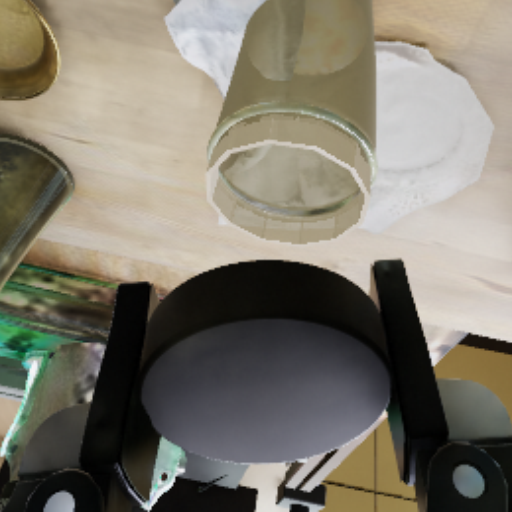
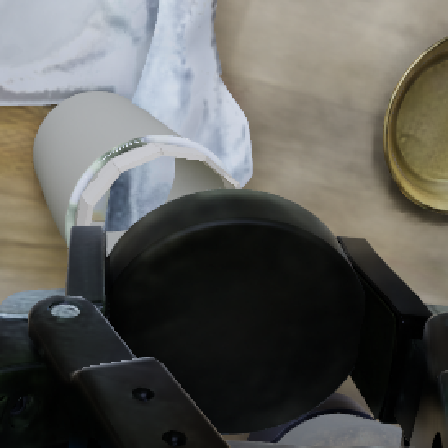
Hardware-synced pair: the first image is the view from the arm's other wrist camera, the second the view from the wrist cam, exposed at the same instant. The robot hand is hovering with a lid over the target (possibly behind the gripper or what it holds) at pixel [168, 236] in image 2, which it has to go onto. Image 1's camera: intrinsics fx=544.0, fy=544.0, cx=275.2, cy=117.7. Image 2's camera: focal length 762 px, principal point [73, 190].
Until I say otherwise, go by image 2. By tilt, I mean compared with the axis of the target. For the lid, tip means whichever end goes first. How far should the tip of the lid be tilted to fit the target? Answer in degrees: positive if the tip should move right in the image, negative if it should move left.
-11°

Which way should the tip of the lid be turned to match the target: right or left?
Left

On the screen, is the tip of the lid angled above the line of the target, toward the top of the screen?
Yes

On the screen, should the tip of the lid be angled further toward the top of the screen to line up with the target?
No
